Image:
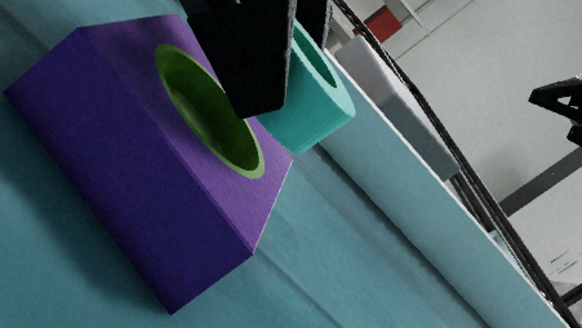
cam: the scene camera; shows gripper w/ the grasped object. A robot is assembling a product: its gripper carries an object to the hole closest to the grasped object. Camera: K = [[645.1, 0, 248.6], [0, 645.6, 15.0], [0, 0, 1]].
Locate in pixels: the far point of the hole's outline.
(227, 96)

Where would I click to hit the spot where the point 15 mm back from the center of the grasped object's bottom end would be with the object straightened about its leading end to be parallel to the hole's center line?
(299, 60)

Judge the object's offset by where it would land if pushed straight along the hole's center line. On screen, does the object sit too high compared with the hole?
No

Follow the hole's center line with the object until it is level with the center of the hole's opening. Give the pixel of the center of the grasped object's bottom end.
(220, 122)

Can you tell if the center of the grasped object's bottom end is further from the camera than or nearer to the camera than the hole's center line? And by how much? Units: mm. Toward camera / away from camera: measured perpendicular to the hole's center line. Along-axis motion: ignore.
nearer, 1.4 mm

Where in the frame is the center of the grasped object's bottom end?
(259, 91)

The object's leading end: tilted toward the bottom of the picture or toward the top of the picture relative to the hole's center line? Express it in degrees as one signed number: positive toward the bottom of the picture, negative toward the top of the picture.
-2

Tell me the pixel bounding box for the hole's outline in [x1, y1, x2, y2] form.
[161, 50, 259, 170]

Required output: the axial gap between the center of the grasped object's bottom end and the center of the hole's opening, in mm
15.3 mm

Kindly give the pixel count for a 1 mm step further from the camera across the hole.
1.0

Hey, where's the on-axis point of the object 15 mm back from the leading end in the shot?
(300, 62)

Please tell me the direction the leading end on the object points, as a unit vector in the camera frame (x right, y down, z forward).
[-0.78, 0.59, 0.19]

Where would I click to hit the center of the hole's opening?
(211, 108)

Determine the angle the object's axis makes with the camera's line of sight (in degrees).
76 degrees
